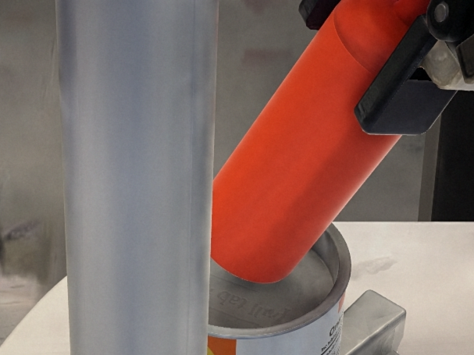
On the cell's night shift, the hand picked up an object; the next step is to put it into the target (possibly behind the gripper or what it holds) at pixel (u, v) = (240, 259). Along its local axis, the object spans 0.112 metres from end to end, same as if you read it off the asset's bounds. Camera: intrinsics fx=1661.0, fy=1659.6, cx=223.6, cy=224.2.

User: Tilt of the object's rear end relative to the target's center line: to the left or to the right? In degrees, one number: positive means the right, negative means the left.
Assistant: 27
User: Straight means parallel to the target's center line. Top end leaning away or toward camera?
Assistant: toward
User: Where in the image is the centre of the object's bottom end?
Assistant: (242, 239)
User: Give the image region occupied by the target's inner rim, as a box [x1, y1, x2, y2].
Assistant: [142, 197, 338, 328]
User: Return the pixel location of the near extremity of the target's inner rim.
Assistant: (239, 328)
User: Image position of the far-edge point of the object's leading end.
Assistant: (245, 200)
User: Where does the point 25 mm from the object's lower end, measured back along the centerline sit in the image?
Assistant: (283, 185)
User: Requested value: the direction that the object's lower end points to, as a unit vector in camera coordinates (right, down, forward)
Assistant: [-0.46, 0.63, 0.63]
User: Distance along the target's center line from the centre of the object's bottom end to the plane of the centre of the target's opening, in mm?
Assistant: 8.5 mm
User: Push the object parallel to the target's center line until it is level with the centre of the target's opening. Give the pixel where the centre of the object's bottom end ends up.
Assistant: (242, 261)
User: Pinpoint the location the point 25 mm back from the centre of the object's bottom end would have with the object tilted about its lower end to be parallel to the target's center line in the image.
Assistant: (244, 172)
